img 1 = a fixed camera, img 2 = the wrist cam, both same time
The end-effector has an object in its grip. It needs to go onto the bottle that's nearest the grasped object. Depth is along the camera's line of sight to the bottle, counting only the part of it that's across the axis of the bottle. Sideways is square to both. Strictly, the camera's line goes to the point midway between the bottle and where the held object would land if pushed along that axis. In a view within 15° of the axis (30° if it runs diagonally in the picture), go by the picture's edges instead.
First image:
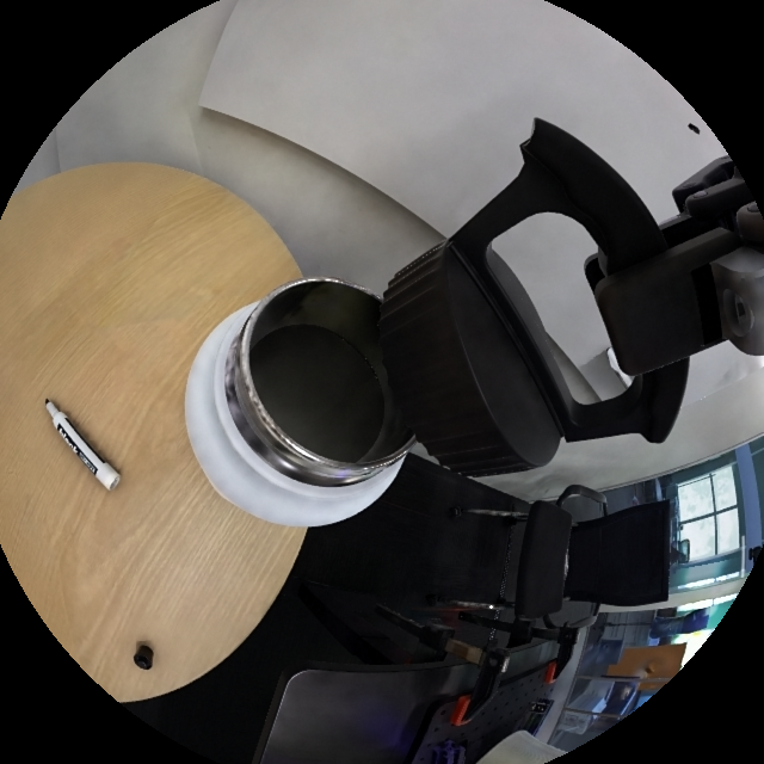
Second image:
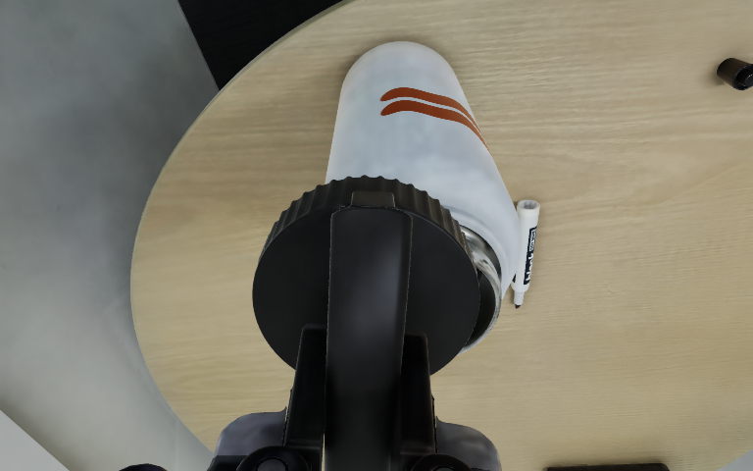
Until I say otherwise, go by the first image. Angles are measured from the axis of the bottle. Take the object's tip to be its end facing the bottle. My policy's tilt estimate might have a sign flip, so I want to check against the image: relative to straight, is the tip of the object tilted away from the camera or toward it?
The tip is tilted toward the camera.

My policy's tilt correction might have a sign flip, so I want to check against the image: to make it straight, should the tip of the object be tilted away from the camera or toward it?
The tip should be tilted away from the camera.

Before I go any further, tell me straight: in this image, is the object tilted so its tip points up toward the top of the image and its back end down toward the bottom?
Yes

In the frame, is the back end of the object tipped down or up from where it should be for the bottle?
down

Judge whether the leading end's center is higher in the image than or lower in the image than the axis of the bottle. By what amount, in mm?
lower, 19.0 mm

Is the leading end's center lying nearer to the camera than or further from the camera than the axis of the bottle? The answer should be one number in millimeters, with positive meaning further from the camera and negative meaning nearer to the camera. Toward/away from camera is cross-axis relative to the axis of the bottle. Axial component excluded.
28.2

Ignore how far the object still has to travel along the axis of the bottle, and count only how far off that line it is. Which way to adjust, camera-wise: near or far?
Near.
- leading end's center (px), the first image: (464, 363)
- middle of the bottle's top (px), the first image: (351, 359)
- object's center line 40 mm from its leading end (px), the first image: (586, 315)
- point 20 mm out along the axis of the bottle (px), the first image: (394, 320)
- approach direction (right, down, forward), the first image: [-0.53, 0.36, 0.77]
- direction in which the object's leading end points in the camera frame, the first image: [-0.63, 0.27, 0.73]
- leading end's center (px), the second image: (367, 272)
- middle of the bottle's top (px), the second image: (424, 311)
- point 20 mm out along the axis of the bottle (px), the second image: (429, 350)
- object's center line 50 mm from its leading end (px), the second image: (362, 376)
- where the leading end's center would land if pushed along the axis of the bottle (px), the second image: (367, 255)
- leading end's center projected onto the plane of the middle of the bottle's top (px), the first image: (444, 375)

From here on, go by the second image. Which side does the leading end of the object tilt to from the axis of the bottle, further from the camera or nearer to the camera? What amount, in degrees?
further, 8°

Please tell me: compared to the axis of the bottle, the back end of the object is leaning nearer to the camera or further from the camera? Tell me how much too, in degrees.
nearer, 8°
